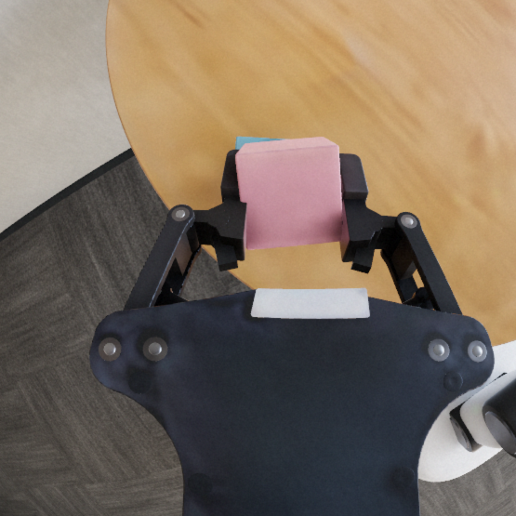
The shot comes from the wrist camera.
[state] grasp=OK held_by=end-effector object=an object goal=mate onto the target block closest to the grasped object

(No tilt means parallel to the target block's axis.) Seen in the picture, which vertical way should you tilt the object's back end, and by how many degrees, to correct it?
Up, 20°

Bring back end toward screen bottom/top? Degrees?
Toward screen top, 20°

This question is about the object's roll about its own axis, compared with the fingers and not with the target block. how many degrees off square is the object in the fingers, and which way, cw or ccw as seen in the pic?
8° ccw

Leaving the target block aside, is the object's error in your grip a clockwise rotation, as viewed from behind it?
No

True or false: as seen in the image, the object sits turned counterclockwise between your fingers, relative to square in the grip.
True

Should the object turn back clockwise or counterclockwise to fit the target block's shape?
clockwise

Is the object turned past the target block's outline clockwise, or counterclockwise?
counterclockwise

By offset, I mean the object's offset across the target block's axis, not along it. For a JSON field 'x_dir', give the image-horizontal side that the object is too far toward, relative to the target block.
right

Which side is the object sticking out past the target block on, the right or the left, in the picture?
right

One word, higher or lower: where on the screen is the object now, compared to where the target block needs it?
lower
